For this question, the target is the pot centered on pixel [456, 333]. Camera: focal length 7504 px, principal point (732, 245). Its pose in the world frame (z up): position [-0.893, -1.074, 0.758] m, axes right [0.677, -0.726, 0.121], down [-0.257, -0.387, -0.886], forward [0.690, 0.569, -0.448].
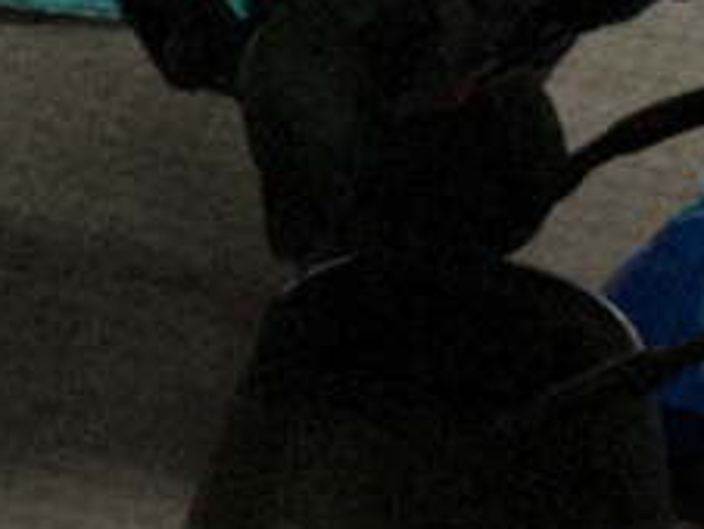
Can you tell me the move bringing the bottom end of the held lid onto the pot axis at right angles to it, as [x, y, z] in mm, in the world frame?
[23.3, -3.9, 0.0]
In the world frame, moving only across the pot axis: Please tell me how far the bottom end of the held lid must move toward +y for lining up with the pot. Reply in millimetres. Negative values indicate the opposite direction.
-3.9
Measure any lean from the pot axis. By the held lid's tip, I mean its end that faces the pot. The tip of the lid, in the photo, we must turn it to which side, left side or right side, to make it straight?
right
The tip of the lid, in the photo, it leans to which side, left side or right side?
left
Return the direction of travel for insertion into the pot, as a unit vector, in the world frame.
[0.00, 0.00, -1.00]
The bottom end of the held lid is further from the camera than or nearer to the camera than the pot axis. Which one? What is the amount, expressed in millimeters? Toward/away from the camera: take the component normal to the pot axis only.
nearer, 14.7 mm
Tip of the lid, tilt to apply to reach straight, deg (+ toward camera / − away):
18.3°
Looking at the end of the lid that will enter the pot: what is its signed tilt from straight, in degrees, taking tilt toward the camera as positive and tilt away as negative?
-18.3°
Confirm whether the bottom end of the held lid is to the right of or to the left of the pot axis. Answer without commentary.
left
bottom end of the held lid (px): (379, 159)
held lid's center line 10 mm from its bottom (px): (400, 126)
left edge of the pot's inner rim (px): (279, 312)
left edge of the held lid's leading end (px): (245, 108)
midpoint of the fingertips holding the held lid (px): (434, 43)
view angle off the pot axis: 62.4°
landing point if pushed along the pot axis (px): (357, 356)
